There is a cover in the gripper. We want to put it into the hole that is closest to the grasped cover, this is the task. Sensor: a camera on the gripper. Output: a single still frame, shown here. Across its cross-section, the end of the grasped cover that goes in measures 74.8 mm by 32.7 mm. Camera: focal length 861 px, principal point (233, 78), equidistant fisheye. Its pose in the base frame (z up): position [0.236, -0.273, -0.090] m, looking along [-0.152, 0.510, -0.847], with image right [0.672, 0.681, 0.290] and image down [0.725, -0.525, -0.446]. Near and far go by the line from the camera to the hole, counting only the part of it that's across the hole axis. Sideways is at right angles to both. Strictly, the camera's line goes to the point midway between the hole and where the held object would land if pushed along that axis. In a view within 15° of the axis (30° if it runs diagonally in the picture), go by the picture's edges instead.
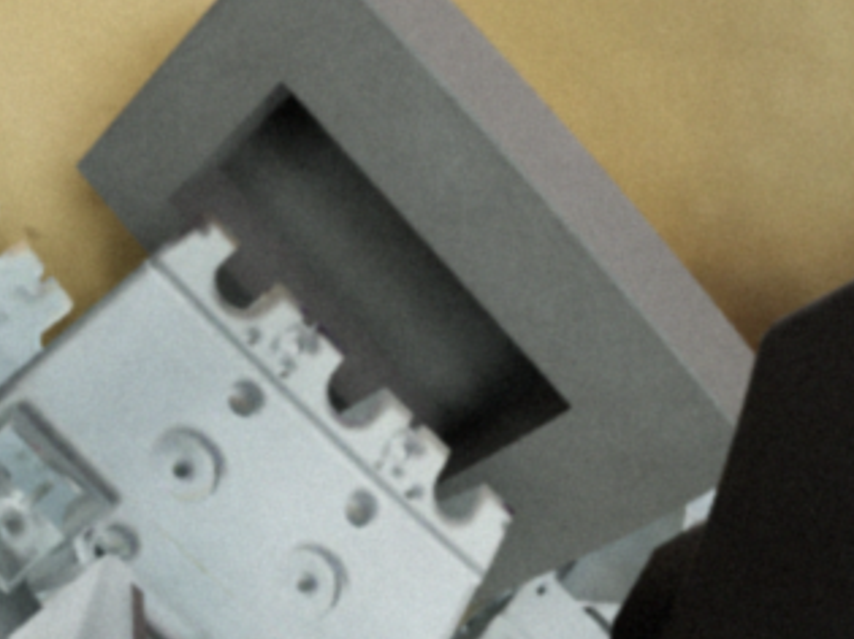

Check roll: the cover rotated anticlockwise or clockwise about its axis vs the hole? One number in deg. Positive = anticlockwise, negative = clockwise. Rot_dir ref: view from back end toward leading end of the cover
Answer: 1
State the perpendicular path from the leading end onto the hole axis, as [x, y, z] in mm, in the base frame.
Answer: [-7.0, 6.3, 10.6]
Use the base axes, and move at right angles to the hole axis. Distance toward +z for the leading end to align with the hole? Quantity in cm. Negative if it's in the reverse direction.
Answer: 1.06
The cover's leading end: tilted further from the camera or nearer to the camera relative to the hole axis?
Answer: Nearer
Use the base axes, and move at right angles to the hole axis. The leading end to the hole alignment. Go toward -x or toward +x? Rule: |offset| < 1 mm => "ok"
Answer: -x
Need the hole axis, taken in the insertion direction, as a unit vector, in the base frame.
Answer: [0.03, 0.87, -0.49]
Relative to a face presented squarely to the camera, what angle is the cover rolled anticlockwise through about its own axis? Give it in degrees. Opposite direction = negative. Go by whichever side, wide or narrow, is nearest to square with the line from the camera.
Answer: -14
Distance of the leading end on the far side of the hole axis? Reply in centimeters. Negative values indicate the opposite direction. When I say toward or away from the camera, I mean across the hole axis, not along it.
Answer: 1.36
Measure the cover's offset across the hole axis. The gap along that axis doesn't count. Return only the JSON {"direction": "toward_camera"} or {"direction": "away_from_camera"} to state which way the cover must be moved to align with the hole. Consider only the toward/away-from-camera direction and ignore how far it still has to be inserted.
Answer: {"direction": "toward_camera"}
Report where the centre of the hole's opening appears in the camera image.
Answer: (361, 303)
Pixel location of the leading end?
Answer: (312, 402)
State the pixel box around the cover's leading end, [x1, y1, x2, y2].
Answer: [129, 207, 514, 552]
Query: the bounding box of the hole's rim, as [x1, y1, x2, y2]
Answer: [166, 81, 572, 490]
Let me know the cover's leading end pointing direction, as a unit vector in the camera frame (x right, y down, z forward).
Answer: [0.54, -0.38, 0.75]
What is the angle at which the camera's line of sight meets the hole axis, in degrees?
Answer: 34°
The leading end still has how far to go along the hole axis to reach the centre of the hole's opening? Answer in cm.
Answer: 1.44 cm
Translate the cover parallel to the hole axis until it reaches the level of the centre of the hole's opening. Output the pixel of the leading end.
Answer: (342, 362)
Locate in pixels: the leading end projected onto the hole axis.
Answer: (332, 340)
